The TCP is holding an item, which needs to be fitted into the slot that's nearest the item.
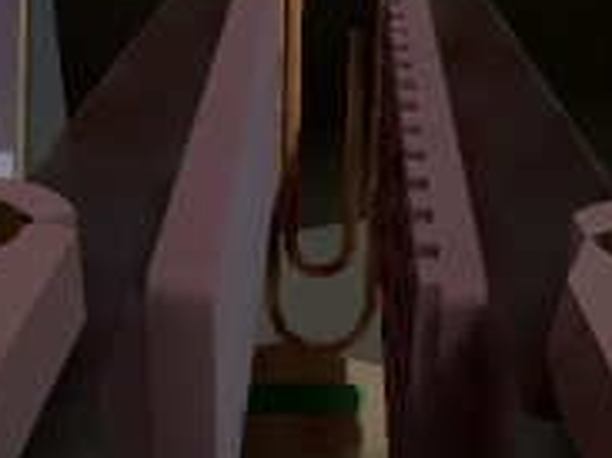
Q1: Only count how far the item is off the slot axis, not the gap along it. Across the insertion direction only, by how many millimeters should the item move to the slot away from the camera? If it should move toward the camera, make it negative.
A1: -2.8 mm
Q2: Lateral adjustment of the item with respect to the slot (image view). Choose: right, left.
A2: Left
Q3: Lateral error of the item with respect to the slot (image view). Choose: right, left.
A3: Right
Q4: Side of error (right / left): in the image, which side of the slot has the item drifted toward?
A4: Right
